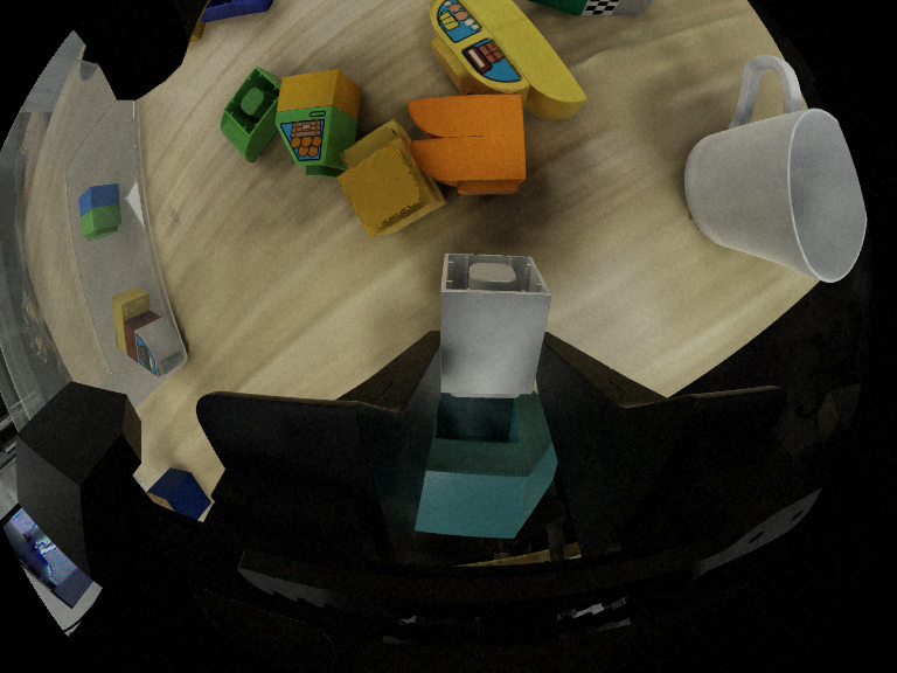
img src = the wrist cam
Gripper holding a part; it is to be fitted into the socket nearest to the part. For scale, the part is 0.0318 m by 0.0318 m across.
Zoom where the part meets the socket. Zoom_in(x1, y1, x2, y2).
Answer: zoom_in(330, 210, 580, 460)
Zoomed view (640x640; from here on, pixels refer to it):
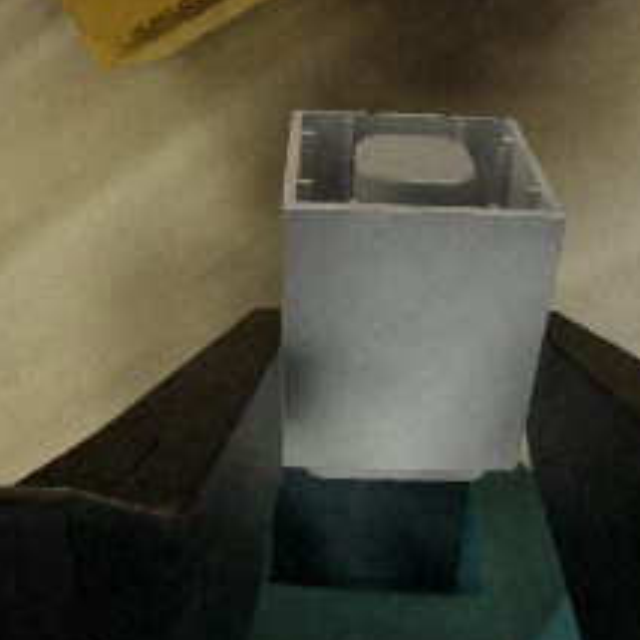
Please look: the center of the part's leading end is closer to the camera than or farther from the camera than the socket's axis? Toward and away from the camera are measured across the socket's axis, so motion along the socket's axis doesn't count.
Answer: Farther
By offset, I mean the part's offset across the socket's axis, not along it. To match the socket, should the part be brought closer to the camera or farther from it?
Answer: Closer
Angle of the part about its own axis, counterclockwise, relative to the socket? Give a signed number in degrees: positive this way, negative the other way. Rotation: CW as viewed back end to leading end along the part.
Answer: 5
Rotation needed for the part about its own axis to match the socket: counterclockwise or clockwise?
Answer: Clockwise
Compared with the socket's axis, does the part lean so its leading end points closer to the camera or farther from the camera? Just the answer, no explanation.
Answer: Farther
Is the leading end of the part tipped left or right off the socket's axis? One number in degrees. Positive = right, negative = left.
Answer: -1
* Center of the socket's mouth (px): [365, 520]
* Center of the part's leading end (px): [392, 420]
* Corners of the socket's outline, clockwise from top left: [271, 456], [470, 468], [483, 596], [234, 580]
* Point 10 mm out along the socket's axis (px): [368, 465]
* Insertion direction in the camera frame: [-0.01, 0.93, 0.37]
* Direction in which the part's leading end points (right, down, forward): [-0.01, 0.83, 0.56]
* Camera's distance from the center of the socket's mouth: 13.6 cm
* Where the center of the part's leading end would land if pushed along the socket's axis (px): [386, 507]
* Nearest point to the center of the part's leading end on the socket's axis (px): [370, 431]
